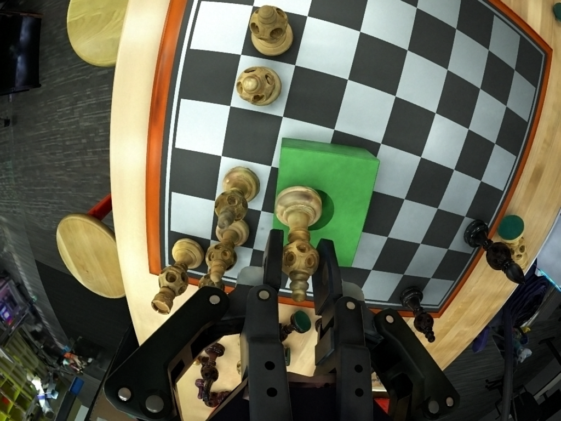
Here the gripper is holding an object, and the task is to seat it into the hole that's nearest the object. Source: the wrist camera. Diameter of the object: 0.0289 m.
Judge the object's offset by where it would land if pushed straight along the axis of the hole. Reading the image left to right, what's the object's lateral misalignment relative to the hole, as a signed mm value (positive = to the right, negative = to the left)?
-7 mm

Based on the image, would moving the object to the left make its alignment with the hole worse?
Yes

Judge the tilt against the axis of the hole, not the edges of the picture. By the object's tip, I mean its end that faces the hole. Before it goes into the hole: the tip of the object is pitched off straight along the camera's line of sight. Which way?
Toward the lens

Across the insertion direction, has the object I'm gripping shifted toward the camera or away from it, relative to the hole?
It has shifted toward the camera.

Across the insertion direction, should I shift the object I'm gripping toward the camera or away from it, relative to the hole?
I should shift it away from the camera.

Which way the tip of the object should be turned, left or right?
It should be turned to the left.
